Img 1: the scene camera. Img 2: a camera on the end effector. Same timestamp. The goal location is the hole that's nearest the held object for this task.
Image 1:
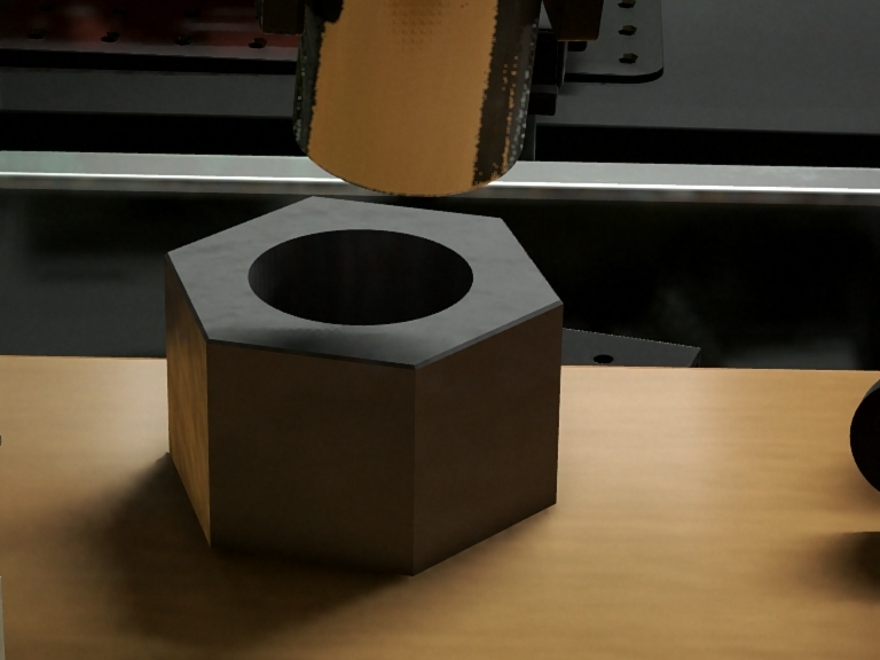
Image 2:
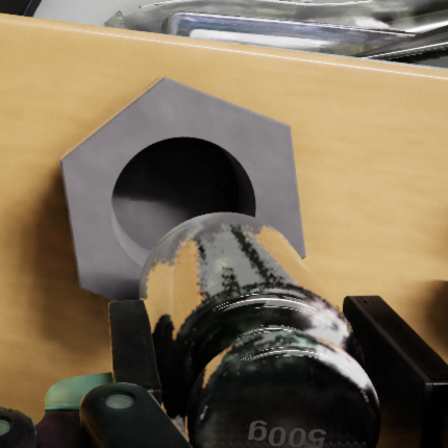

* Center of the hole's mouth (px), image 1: x=360, y=275
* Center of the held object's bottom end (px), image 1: x=407, y=137
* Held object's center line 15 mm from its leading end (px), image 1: x=415, y=57
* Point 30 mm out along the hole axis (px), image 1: x=361, y=113
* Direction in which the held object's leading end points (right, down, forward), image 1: [-0.10, 0.82, 0.57]
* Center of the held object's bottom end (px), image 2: x=219, y=287
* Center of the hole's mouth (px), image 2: x=182, y=208
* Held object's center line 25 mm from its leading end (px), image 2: x=242, y=336
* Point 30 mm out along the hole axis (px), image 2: x=193, y=228
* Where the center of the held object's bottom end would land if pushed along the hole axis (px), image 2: x=204, y=259
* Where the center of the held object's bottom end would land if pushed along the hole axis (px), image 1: x=405, y=309
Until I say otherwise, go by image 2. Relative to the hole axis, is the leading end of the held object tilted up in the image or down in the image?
Up
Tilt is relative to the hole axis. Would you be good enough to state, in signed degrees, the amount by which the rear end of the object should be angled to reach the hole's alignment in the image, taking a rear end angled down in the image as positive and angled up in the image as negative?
-9°
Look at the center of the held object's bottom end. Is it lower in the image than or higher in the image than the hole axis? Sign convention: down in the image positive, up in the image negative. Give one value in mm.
14
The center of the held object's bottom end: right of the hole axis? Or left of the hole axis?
Right
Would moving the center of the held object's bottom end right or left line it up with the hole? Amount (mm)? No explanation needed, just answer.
6 mm left
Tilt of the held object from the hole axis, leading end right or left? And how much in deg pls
4 degrees left
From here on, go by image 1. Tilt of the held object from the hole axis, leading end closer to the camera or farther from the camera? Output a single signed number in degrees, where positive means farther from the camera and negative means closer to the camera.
9
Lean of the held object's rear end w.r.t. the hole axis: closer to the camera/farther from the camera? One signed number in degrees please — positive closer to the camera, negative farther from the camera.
9
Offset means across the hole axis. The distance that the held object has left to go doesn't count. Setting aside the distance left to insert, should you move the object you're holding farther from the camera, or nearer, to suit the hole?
Farther
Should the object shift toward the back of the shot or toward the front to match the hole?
Toward the back
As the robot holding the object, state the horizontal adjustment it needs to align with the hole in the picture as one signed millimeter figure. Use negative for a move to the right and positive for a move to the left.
+8 mm
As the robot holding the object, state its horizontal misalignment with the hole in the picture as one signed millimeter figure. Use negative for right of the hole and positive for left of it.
-8 mm
